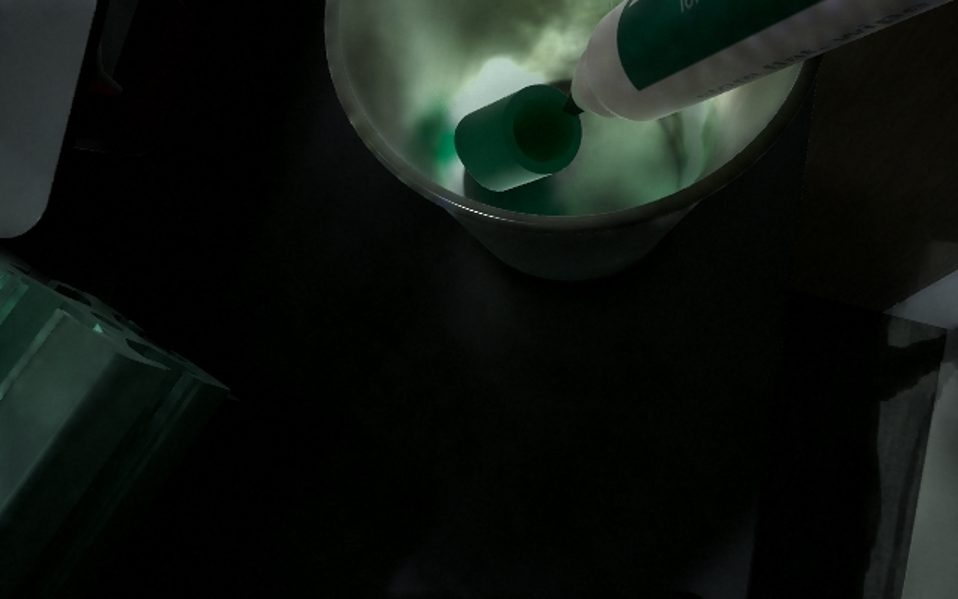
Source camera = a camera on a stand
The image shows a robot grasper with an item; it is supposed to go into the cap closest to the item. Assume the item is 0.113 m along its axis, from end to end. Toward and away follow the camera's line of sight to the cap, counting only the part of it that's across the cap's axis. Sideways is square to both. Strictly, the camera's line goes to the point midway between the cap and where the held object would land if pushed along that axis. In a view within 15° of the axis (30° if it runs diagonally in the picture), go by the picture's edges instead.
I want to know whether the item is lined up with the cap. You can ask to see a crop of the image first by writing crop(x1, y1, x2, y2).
crop(470, 0, 690, 220)
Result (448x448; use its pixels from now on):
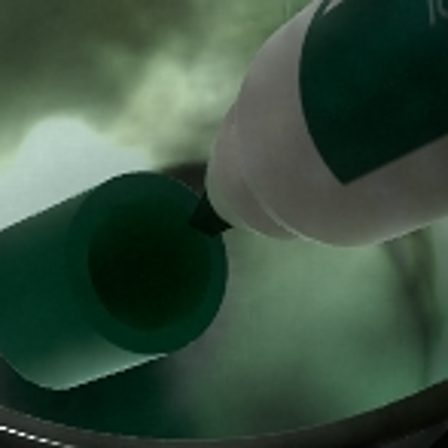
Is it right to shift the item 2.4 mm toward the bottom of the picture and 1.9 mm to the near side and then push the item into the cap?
No. Swing the item's rear end 3° toward the bottom of the picture and 3° to the far side, pivoting on its leading end. Then make that move, and guide it straight in.
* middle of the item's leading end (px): [207, 211]
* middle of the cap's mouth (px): [150, 263]
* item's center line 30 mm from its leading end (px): [403, 103]
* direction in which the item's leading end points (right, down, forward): [-0.31, -0.01, 0.95]
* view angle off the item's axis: 29°
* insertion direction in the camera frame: [-0.39, -0.04, 0.92]
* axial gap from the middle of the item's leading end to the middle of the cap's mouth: 8.7 mm
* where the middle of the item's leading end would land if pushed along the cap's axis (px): [158, 230]
